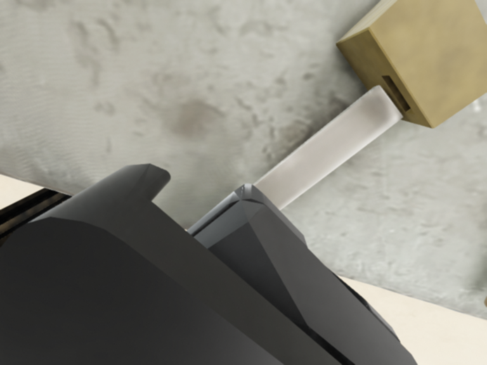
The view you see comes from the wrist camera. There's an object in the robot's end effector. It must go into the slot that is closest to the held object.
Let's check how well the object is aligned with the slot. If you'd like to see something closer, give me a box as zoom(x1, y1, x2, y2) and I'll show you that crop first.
zoom(280, 20, 460, 200)
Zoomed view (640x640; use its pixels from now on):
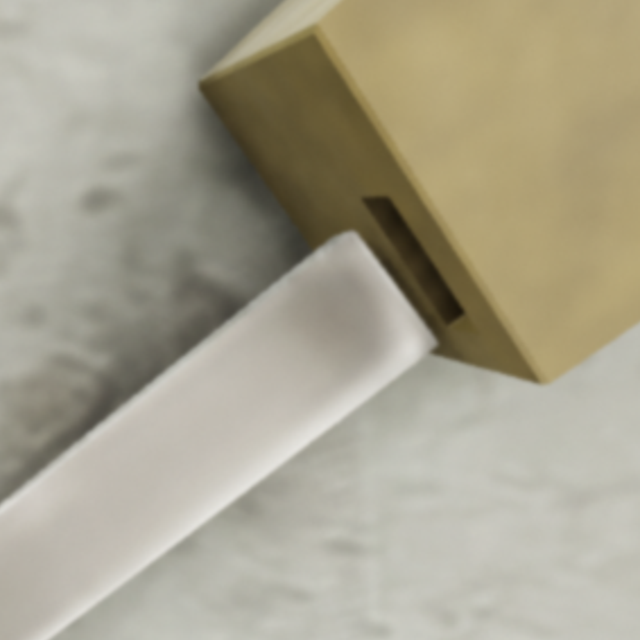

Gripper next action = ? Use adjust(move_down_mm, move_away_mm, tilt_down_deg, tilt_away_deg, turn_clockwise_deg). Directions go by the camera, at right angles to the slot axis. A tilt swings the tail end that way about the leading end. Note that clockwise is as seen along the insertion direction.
adjust(0.2, -8.0, 0, 3, 8)

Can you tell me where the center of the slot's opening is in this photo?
(420, 266)

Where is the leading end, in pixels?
(390, 287)

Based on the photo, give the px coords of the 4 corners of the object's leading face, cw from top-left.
(338, 231), (355, 226), (443, 343), (422, 343)

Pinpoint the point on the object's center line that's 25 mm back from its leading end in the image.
(224, 416)

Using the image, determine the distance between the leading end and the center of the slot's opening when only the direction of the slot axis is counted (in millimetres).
1

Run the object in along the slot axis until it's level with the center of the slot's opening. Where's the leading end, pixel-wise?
(399, 279)

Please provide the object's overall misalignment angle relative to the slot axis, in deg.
3.0
